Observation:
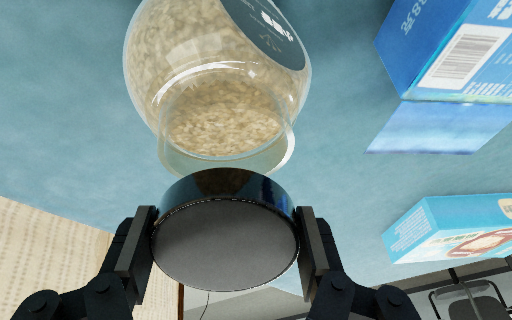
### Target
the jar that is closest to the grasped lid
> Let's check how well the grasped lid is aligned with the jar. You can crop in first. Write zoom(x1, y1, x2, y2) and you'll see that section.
zoom(90, 10, 360, 280)
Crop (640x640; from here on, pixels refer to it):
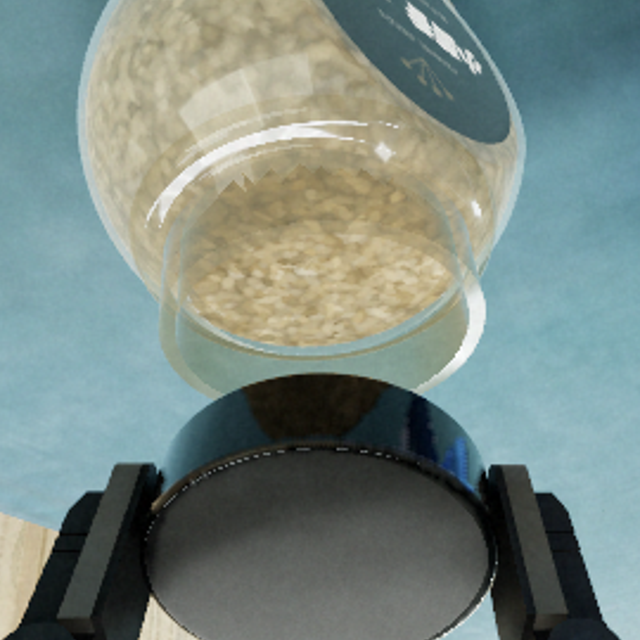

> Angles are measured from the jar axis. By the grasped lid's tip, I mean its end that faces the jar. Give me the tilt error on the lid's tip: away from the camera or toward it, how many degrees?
Away from the camera, 18°

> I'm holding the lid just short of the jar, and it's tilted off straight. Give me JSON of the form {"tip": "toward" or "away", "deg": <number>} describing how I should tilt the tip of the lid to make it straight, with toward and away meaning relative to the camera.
{"tip": "toward", "deg": 18}

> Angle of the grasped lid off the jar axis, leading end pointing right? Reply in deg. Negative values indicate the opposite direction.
5

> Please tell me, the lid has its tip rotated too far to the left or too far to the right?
Too far to the right.

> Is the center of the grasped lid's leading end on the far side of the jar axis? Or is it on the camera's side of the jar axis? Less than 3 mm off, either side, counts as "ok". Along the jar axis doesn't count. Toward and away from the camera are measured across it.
far side

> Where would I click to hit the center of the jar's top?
[326, 337]

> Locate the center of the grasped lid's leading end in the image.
[325, 498]

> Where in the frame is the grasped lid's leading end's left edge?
[162, 504]

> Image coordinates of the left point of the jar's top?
[160, 349]

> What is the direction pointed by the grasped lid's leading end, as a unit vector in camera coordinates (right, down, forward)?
[-0.04, -0.60, 0.80]

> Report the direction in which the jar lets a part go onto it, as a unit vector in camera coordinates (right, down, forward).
[-0.12, -0.81, 0.57]

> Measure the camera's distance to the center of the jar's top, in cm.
14.4 cm

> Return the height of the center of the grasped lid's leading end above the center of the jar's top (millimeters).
20.0

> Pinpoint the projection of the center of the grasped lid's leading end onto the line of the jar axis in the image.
[334, 428]

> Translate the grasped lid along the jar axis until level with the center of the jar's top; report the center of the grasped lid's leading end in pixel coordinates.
[319, 414]
